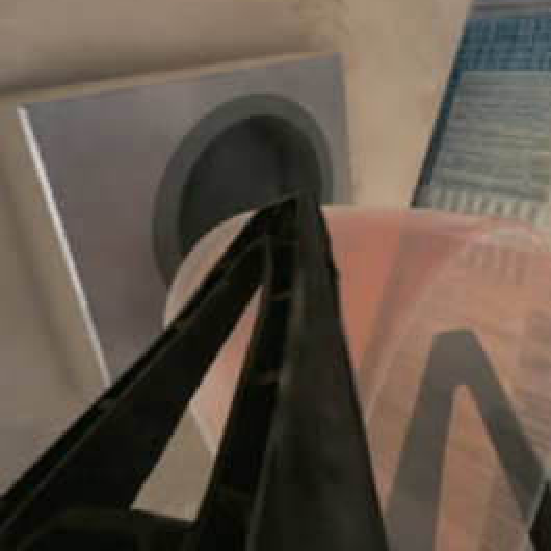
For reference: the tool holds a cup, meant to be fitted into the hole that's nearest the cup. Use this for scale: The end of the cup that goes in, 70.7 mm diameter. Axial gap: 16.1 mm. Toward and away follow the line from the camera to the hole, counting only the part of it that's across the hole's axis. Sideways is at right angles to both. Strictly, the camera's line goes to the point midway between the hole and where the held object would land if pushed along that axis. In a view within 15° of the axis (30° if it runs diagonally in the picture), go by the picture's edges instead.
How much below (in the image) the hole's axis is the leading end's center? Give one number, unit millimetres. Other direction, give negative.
31.2
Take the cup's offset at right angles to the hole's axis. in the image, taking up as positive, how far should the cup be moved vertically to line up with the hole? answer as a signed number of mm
+31.2 mm
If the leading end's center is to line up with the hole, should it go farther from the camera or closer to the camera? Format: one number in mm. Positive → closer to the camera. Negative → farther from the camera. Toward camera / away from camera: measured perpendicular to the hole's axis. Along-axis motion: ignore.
-2.5
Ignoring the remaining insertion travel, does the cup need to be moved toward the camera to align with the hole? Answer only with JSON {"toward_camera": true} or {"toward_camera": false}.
{"toward_camera": false}
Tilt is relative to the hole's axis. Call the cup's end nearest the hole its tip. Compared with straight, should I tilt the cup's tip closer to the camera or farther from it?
Closer to the camera.
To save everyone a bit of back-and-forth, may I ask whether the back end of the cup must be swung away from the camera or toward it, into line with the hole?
Away
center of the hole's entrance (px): (262, 206)
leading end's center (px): (253, 295)
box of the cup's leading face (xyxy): [163, 209, 321, 385]
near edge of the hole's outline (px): (190, 170)
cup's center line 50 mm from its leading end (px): (349, 349)
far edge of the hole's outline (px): (313, 231)
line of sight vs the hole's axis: 44 degrees
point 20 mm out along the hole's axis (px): (299, 216)
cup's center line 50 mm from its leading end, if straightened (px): (371, 350)
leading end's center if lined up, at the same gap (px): (291, 214)
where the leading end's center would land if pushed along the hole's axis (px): (224, 282)
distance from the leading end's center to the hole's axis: 31.3 mm
